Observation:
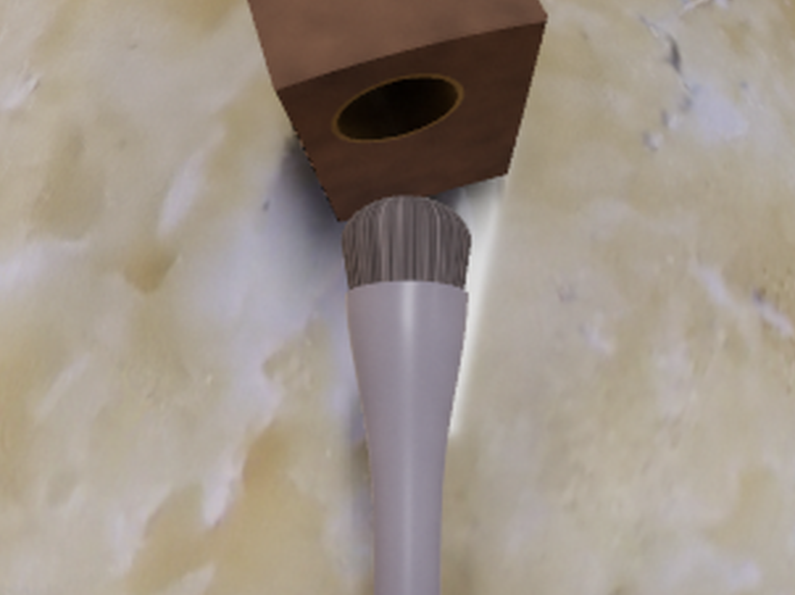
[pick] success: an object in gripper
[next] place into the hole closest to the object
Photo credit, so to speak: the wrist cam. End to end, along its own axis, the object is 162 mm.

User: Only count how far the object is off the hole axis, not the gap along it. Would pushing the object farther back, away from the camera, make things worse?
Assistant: No

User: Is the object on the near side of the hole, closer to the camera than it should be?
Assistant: Yes
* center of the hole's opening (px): (398, 110)
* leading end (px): (405, 201)
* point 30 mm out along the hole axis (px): (461, 288)
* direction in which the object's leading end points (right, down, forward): [0.00, -1.00, 0.00]

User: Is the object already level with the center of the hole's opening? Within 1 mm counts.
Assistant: no
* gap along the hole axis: 17.5 mm
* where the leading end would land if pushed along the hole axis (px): (368, 97)
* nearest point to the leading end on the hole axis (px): (434, 209)
